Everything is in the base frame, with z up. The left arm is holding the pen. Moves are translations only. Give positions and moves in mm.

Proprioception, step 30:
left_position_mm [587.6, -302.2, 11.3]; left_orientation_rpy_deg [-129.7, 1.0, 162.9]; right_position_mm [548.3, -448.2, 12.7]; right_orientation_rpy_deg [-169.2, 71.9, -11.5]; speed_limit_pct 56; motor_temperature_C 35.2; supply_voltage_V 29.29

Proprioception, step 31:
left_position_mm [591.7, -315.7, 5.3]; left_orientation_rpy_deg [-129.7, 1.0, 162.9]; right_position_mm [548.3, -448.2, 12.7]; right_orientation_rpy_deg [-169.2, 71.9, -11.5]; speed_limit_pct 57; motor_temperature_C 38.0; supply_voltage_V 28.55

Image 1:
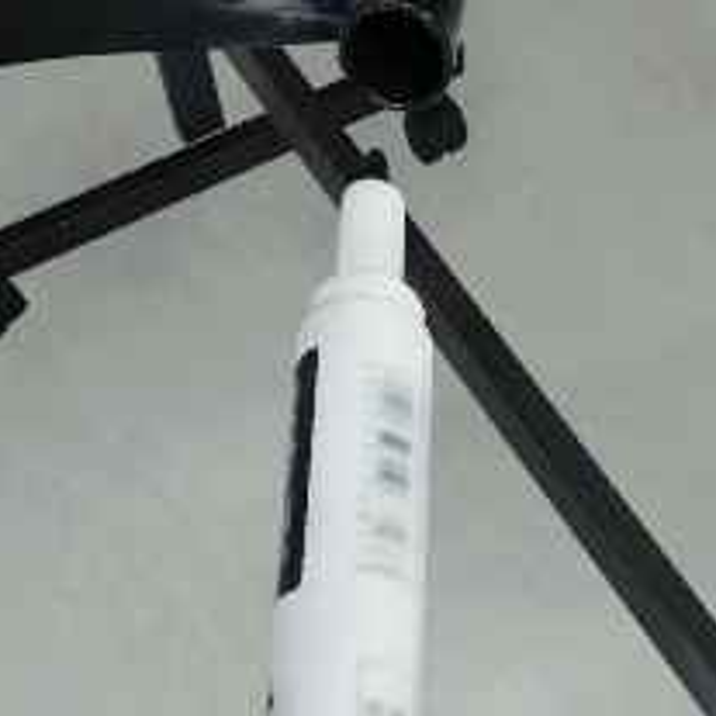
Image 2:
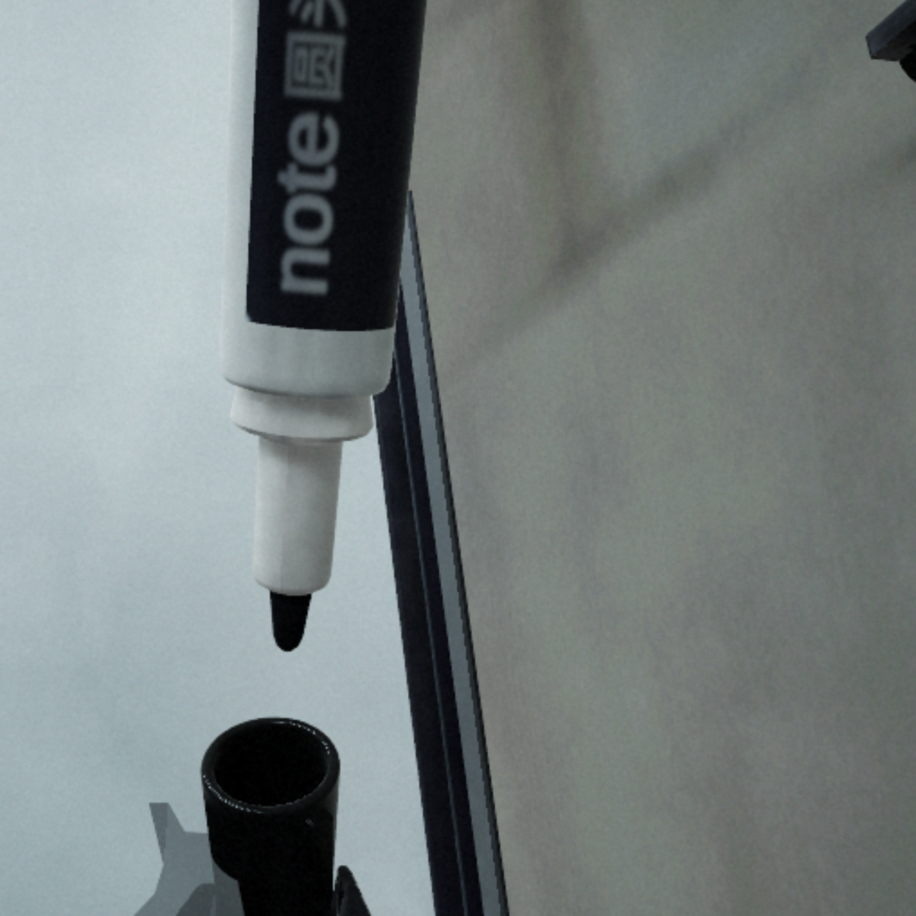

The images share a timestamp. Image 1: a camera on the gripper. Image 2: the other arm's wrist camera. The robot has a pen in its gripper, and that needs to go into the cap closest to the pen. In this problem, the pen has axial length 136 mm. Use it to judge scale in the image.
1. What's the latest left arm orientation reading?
[-129.7, 1.0, 162.9]
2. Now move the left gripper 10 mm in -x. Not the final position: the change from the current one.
[-10.0, 0.0, 0.0]
